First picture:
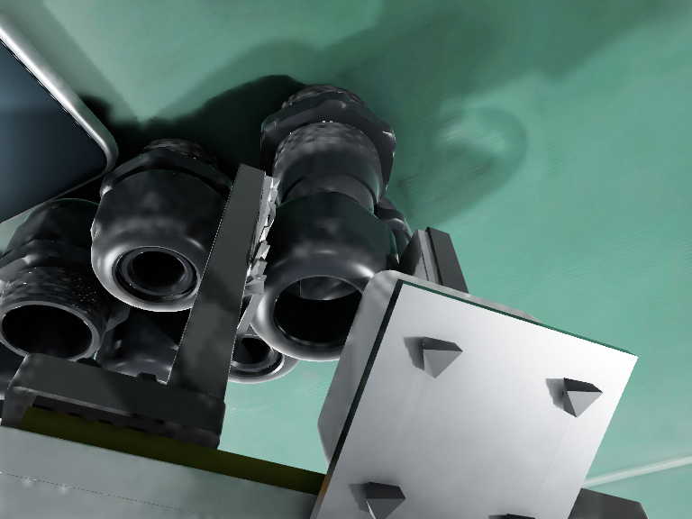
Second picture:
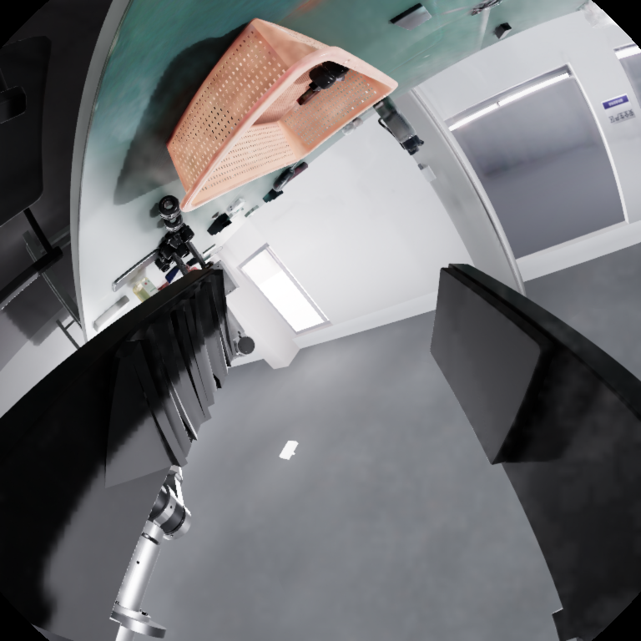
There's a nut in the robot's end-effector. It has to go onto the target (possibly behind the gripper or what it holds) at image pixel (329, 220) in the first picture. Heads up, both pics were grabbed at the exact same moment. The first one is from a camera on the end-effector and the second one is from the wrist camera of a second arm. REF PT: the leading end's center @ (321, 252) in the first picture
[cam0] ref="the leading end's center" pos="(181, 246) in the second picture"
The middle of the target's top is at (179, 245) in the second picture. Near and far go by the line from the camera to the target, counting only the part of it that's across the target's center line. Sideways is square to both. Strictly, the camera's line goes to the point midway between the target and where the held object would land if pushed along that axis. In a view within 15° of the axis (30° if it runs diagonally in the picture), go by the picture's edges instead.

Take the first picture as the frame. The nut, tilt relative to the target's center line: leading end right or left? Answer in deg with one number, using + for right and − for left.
1
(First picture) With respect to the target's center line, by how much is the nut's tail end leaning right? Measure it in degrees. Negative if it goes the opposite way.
-1
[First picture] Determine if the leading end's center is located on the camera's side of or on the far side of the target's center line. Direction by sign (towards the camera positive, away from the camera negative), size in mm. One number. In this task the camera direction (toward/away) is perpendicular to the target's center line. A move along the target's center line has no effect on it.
-7
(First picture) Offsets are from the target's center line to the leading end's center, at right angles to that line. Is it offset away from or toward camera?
Away
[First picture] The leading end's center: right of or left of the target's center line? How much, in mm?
Left, 3 mm
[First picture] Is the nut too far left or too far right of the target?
left
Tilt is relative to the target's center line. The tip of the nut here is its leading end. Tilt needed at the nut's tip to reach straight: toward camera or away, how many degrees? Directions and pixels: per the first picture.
Toward, 9°
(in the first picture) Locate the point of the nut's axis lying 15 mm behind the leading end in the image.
(320, 286)
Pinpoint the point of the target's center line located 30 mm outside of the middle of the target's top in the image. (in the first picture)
(334, 302)
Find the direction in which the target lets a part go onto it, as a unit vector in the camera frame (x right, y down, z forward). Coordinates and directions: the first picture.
[-0.06, -0.70, 0.71]
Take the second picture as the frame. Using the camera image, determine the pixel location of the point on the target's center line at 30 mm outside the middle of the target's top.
(186, 254)
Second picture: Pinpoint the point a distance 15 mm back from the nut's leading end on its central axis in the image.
(184, 251)
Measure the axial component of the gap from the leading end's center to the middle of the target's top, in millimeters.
5 mm
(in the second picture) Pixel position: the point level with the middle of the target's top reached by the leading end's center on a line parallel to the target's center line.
(180, 245)
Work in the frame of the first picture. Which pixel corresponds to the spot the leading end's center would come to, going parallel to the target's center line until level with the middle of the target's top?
(320, 239)
